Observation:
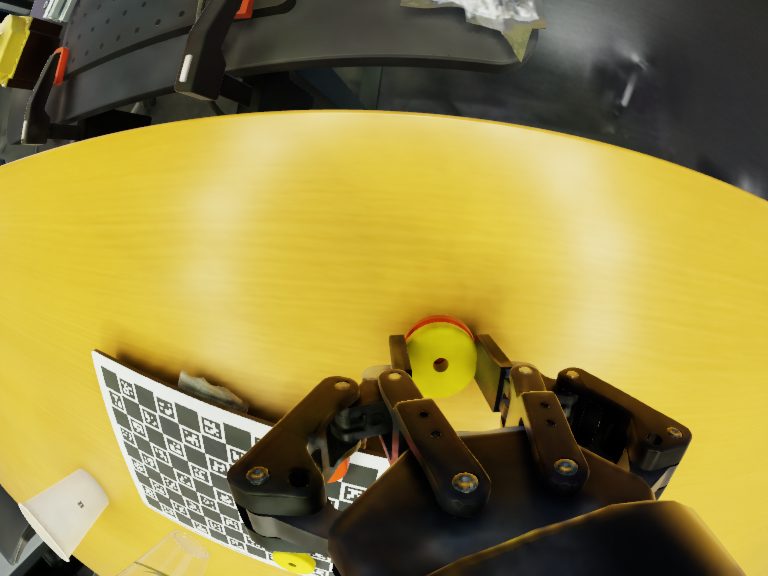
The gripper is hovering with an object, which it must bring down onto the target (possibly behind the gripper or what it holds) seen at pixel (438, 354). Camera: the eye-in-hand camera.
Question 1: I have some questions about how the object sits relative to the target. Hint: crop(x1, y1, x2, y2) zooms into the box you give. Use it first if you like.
crop(370, 250, 520, 400)
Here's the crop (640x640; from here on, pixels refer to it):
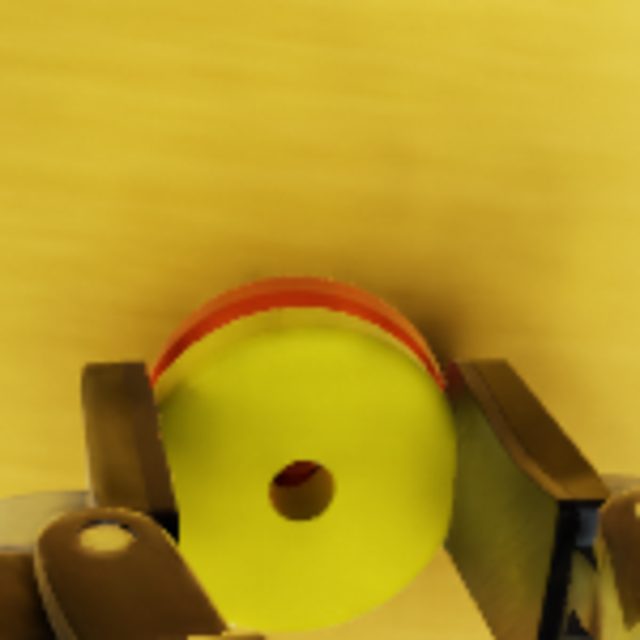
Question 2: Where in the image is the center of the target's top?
(294, 447)
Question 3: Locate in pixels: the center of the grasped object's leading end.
(289, 458)
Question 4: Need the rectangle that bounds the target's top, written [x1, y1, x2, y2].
[135, 298, 450, 585]
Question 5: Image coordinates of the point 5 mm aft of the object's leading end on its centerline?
(296, 476)
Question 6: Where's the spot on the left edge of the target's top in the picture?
(135, 447)
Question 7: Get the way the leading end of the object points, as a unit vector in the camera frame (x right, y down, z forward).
[-0.02, -0.22, 0.98]
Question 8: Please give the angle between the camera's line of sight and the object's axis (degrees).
26
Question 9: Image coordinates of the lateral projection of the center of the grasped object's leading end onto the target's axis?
(294, 459)
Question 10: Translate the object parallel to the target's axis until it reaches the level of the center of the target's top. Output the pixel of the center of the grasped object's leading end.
(289, 446)
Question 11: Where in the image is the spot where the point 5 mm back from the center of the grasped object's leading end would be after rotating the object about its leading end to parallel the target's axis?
(288, 476)
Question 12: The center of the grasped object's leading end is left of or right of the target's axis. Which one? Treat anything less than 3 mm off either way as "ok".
ok
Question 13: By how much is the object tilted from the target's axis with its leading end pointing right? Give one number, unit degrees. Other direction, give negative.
-10
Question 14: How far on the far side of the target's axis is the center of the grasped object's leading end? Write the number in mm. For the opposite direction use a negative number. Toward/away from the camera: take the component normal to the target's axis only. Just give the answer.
-0.1
